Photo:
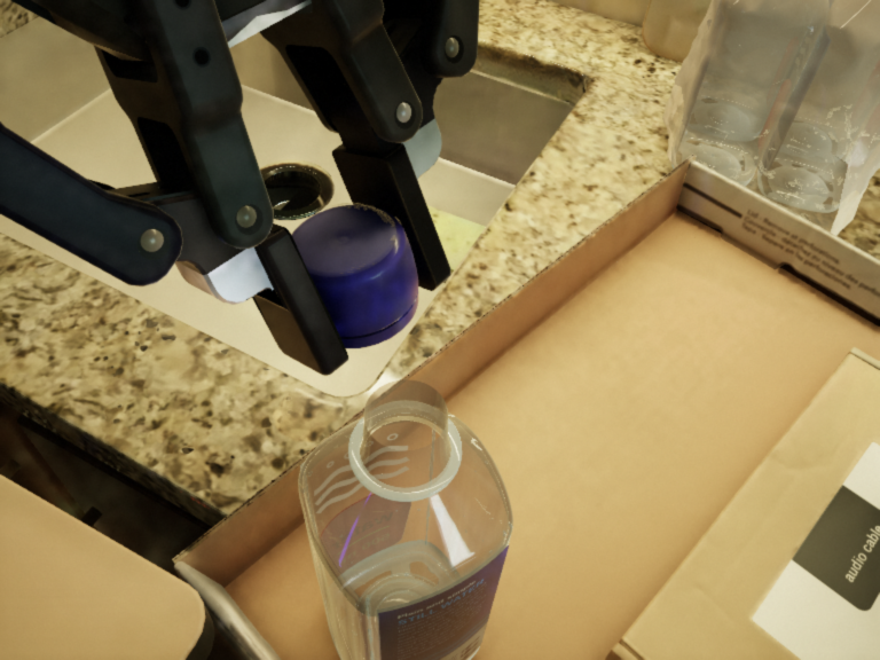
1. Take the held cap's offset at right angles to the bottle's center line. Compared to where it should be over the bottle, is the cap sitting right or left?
left
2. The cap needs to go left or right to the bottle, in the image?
Right
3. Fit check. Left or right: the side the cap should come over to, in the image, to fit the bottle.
Right
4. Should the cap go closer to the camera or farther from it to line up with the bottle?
Closer
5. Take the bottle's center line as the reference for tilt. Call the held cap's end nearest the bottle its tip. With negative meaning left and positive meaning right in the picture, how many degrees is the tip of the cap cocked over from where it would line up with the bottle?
8.3°
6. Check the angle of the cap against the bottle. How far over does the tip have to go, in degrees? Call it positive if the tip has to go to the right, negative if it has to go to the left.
-8.3°
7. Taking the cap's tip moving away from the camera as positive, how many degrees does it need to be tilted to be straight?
3.7°
